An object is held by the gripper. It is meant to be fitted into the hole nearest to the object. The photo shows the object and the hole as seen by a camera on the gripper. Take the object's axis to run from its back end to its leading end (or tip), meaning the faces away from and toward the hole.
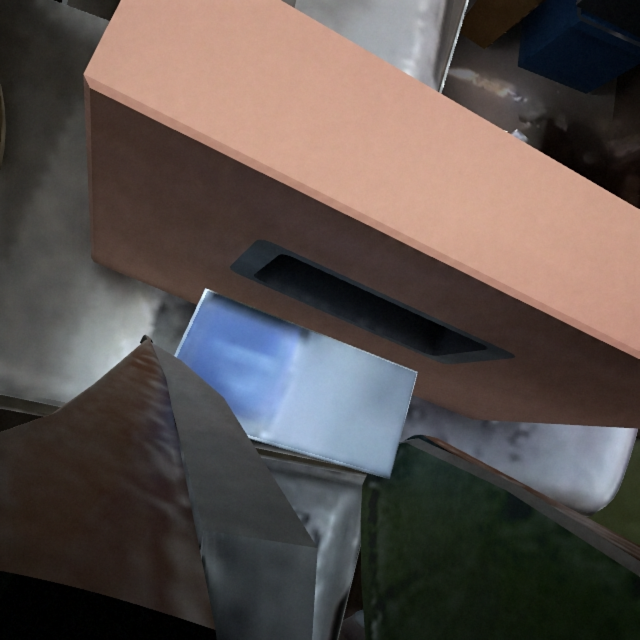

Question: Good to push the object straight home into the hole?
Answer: Not yet. Turn the object 5.4 degrees clockwise, as seen from its back end. Move the object 6.9 mm right and 1.9 mm farther from the camera. Then guide it straight in.

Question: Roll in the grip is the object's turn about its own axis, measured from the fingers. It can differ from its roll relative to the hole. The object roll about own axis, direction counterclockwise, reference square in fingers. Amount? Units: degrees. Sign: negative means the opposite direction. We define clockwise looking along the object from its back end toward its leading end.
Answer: 7.4

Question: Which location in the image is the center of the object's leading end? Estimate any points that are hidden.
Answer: [304, 336]

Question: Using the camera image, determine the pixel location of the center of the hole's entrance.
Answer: [367, 311]

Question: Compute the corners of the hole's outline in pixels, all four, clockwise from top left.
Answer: [251, 276], [282, 252], [492, 348], [432, 356]

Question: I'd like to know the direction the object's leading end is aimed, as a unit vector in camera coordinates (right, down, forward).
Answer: [0.32, -0.92, 0.22]

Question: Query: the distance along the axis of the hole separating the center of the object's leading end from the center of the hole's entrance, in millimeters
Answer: 6.6 mm

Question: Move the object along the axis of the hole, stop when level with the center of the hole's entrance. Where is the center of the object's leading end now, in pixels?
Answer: [320, 291]
